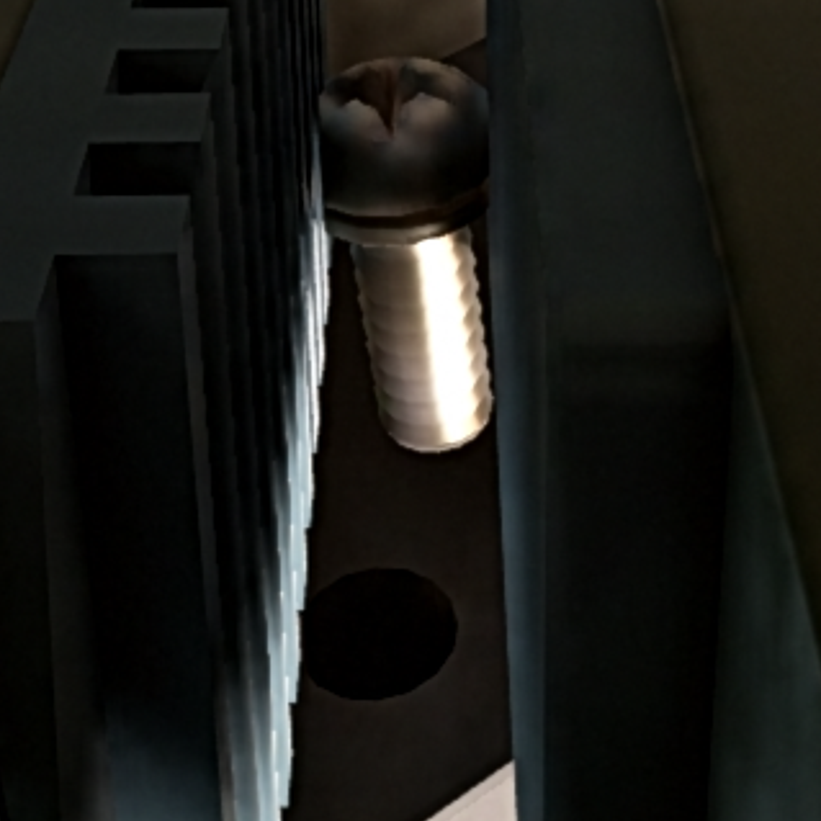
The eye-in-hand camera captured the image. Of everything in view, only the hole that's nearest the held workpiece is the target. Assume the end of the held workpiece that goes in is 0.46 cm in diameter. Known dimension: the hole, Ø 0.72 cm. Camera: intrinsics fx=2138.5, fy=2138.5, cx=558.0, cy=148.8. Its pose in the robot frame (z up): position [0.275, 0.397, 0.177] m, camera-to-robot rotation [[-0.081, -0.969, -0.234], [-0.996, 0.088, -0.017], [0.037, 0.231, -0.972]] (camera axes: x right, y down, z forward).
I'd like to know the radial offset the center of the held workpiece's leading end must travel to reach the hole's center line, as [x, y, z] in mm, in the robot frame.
[-0.3, 3.9, 0.6]
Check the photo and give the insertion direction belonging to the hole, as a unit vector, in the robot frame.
[-0.90, 0.00, -0.44]
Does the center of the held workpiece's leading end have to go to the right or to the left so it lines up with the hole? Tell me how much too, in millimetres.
4.0 mm left
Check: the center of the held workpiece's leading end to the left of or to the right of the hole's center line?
right
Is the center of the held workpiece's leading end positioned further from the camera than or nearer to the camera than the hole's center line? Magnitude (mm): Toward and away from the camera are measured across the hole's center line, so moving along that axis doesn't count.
0.2 mm further
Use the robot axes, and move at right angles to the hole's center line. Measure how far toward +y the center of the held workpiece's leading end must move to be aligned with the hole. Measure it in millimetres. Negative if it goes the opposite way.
3.9
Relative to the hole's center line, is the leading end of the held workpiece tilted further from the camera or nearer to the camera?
nearer
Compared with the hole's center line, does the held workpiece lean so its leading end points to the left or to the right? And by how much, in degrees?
1 deg right
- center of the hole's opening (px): (376, 632)
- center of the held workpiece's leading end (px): (437, 414)
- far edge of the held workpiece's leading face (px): (430, 376)
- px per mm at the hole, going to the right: 22.7
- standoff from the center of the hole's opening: 12.8 mm
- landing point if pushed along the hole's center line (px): (463, 612)
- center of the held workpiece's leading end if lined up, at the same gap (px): (341, 435)
